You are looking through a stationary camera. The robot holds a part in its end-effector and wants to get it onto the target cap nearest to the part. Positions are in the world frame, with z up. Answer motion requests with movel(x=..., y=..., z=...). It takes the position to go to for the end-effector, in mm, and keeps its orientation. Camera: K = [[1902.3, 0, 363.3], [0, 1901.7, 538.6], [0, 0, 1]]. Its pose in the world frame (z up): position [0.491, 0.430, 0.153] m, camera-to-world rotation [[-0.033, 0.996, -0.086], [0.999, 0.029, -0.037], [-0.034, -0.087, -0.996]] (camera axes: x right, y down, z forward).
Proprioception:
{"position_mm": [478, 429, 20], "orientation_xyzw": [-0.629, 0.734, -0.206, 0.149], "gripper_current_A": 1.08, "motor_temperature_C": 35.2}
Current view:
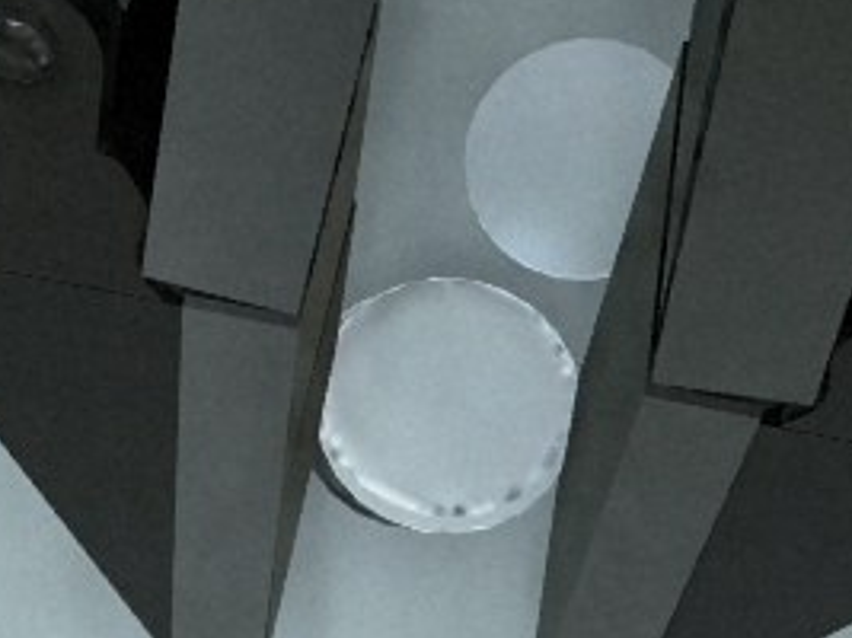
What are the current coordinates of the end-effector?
[478, 429, 20]
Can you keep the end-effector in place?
movel(x=478, y=429, z=20)
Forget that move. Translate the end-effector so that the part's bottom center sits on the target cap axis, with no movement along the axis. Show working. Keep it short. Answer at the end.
Now at [478, 429, 20]
Move by [-2, -2, 0]
x: 478 - 2 = 476
y: 429 - 2 = 427
z: 20 + 0 = 20
Final answer: movel(x=476, y=427, z=20)
